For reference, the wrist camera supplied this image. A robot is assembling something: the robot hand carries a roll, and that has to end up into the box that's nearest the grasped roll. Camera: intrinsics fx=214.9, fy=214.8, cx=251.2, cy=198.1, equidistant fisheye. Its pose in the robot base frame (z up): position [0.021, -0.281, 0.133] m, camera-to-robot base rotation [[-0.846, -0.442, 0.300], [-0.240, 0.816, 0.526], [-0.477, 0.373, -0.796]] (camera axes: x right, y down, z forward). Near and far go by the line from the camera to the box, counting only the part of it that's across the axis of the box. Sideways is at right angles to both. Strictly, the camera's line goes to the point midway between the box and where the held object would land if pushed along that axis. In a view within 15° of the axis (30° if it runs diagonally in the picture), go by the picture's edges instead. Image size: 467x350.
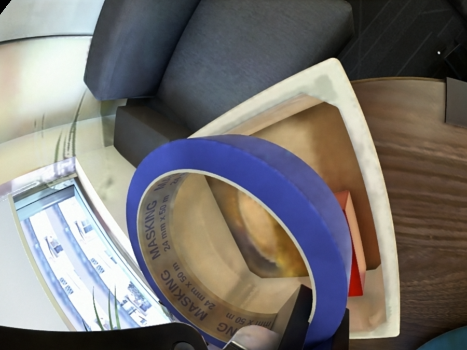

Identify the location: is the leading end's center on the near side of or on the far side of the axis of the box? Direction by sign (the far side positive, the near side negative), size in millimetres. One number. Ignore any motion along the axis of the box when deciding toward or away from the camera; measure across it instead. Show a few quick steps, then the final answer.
Leading end at (236, 249), box at (251, 257)
Gap along the axis ≈ 9.1 mm
Pushed straight in, it lands at (246, 238)
Its miss has a component of 10.5 px to the near side
Scale that way ≈ 1.41 px/mm
Offset = 10.5 / 1.41 = 7.4 mm
Final answer: -7.4
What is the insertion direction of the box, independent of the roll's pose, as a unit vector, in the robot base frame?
[0.00, 0.00, -1.00]
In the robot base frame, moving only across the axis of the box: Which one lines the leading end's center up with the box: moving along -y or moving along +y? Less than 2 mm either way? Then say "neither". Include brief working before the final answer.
Move right ≈ 7.7 mm, along [-0.96, 0.27, 0.00]
Move to the far side ≈ 7.4 mm, along [0.27, 0.96, 0.00]
y: 7.7 × 0.27 + 7.4 × 0.96 = 9.2 mm
Final answer: +y
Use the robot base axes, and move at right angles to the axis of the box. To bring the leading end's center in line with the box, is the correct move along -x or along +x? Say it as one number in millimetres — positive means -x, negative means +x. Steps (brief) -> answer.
Move right ≈ 7.7 mm, along [-0.96, 0.27, 0.00]
Move to the far side ≈ 7.4 mm, along [0.27, 0.96, 0.00]
x: 7.7 × -0.96 + 7.4 × 0.27 = -5.4 mm
Final answer: 5.4
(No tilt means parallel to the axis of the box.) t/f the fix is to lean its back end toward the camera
false
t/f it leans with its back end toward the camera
true
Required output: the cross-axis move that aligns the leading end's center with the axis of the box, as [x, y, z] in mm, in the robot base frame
[-5.4, 9.3, 0.0]
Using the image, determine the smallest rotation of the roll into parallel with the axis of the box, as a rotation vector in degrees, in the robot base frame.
[-6, 1, 0]
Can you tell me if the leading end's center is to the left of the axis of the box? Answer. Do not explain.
yes
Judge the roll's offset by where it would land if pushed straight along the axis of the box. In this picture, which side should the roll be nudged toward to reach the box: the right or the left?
It should be nudged toward the right.
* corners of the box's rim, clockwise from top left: (143, 182), (326, 80), (388, 331), (221, 320)
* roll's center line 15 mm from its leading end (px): (217, 267)
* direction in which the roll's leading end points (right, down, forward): [0.44, -0.30, 0.85]
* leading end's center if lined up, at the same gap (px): (242, 268)
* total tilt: 6 degrees
